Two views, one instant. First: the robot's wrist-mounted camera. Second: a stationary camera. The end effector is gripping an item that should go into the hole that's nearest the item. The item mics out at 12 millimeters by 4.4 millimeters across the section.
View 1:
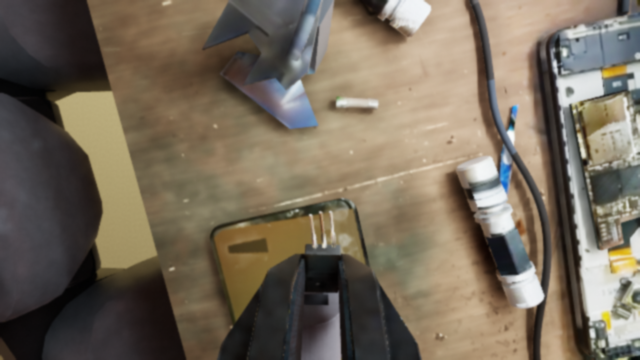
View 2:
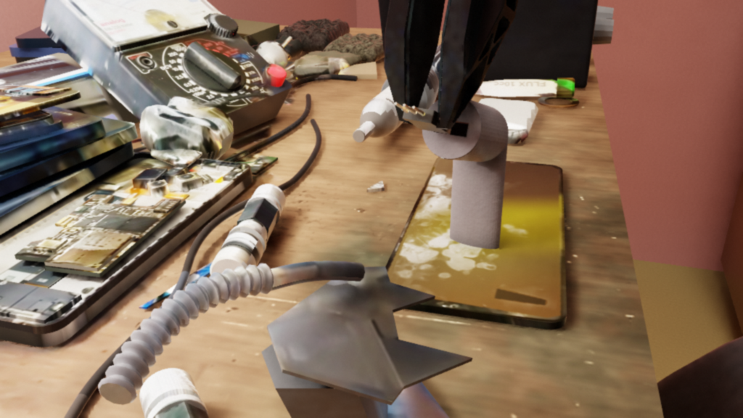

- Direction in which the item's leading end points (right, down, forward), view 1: [0.00, 0.82, 0.57]
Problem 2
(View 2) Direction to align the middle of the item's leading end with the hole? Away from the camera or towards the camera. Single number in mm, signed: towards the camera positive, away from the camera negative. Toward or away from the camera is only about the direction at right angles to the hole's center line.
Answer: 3.5
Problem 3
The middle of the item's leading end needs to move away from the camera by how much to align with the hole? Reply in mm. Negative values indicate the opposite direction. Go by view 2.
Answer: -3.5
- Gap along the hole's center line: 5.1 mm
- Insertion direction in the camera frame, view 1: [-0.01, 0.90, 0.44]
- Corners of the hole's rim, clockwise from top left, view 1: [291, 293], [328, 294], [328, 305], [290, 304]
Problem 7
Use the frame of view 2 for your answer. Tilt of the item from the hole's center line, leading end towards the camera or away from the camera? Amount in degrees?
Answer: Away, 0.4°
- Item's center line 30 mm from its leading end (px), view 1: [320, 216]
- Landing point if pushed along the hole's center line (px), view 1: [320, 299]
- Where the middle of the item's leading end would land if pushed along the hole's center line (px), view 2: [441, 126]
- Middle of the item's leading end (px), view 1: [320, 287]
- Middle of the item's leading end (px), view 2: [436, 125]
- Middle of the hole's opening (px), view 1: [309, 299]
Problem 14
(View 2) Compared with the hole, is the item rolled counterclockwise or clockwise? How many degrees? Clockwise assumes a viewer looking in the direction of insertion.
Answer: Clockwise, 1.2°
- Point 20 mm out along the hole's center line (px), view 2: [430, 123]
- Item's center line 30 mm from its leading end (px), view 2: [405, 105]
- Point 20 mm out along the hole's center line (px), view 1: [309, 250]
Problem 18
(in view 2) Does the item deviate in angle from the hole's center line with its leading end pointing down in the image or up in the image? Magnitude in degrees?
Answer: Down, 8.5°
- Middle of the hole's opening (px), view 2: [450, 127]
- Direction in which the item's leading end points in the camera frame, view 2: [0.41, 0.10, 0.90]
